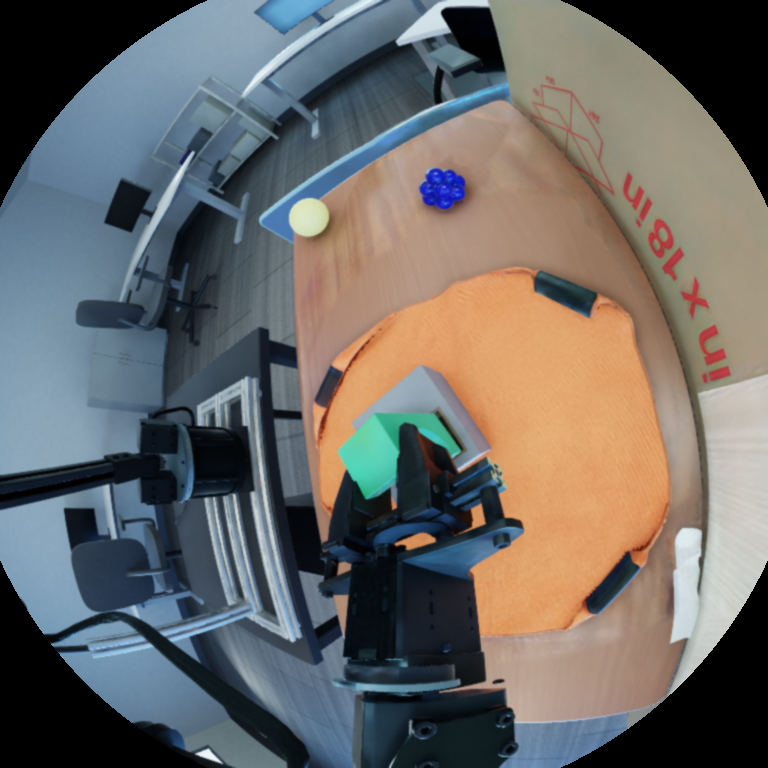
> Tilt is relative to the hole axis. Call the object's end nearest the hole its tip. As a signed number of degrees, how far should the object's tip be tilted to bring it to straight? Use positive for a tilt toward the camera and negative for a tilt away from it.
-5°

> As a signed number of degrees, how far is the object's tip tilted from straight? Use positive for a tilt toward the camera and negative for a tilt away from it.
+5°

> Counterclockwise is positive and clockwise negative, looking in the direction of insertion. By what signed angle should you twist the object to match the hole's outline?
-4°

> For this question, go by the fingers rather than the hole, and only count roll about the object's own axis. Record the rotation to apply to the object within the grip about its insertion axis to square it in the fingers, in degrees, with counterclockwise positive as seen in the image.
-6°

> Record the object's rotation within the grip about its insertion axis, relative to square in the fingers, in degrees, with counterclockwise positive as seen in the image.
+6°

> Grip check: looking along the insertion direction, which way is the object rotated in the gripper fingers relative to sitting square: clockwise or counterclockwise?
Counterclockwise

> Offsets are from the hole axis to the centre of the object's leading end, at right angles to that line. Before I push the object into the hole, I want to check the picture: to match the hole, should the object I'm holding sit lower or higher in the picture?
higher

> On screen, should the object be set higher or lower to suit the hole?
higher
